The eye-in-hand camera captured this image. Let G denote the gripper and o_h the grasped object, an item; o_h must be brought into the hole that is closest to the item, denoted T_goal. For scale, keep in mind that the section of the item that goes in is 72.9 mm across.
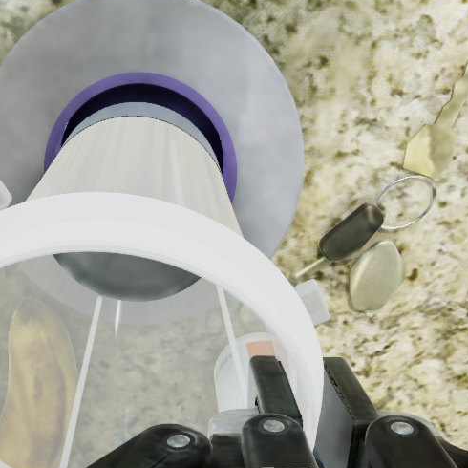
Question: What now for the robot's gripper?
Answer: Tilt the item's back end 6 deg up in the image, pivoting on its leading end. Shift the item 1.0 mm right and 2.9 mm up in the image. Then guide it straight in.
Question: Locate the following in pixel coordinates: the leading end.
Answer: (138, 188)
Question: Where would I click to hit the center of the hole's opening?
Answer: (140, 178)
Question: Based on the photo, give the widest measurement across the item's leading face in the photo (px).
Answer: 167 px
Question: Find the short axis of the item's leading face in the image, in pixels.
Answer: 161 px
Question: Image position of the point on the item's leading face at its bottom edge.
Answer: (140, 264)
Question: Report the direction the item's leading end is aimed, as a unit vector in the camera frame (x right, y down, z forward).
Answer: [0.01, -0.60, 0.80]
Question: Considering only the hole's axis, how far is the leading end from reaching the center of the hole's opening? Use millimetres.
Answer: Can't tell exactly from nearly end-on: about 0 to 18 mm. A look from the side would settle it.
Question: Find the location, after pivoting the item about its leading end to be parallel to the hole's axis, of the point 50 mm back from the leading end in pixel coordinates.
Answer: (135, 225)
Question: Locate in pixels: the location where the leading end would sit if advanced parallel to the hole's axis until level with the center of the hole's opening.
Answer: (138, 184)
